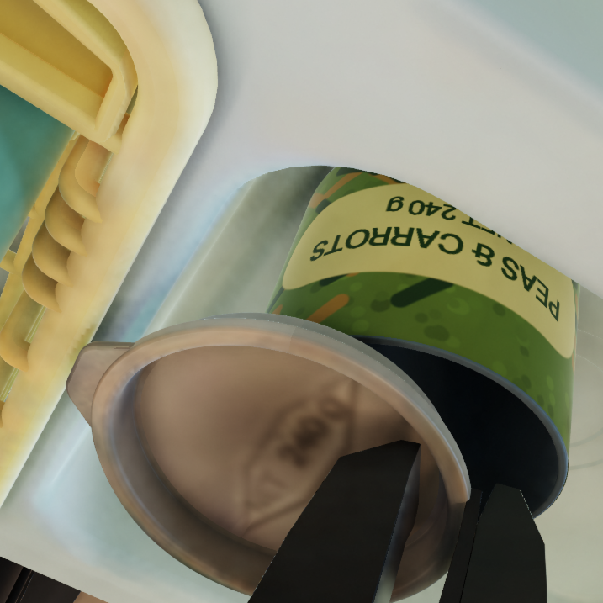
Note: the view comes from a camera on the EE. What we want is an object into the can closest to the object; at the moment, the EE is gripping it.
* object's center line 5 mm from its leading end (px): (280, 468)
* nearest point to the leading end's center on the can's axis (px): (383, 491)

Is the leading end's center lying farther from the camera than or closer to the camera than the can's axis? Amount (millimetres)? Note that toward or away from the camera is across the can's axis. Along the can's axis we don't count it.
5 mm closer

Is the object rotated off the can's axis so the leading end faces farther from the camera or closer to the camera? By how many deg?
11.6° farther

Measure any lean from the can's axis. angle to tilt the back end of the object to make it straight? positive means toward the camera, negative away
-11.6°
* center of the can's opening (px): (392, 452)
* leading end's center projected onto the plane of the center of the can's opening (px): (301, 410)
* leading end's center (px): (289, 448)
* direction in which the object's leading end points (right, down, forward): [0.23, -0.59, 0.78]
